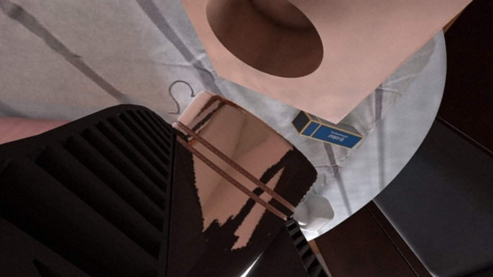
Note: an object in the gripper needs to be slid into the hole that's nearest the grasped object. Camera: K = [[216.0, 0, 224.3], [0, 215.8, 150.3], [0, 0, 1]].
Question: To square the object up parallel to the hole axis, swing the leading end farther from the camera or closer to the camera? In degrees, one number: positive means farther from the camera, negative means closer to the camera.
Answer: 1
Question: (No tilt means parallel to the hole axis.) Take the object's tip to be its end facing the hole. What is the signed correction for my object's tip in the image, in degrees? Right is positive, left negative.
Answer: -9°
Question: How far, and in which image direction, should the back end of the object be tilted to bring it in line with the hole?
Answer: 9° to the right
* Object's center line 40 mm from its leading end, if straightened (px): x=195, y=252
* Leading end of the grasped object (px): x=256, y=134
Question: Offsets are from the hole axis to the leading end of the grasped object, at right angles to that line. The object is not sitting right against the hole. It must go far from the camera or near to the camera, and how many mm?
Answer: Far from the camera, by 11 mm.
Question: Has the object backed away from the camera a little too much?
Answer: No
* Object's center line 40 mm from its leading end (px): x=177, y=240
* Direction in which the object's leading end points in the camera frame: [0.60, -0.80, 0.03]
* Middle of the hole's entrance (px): x=261, y=41
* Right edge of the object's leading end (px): x=311, y=176
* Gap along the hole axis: 33 mm
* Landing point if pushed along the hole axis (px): x=304, y=42
